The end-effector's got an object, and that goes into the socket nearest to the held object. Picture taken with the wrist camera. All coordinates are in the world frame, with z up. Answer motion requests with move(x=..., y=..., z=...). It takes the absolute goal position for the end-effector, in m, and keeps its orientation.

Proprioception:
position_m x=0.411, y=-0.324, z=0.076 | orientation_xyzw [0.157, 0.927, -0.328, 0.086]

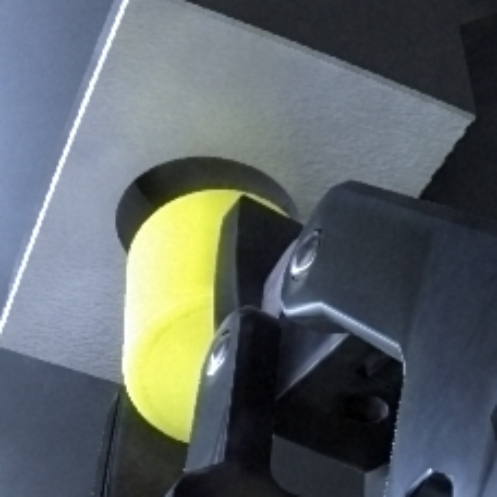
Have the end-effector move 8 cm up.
move(x=0.411, y=-0.324, z=0.156)
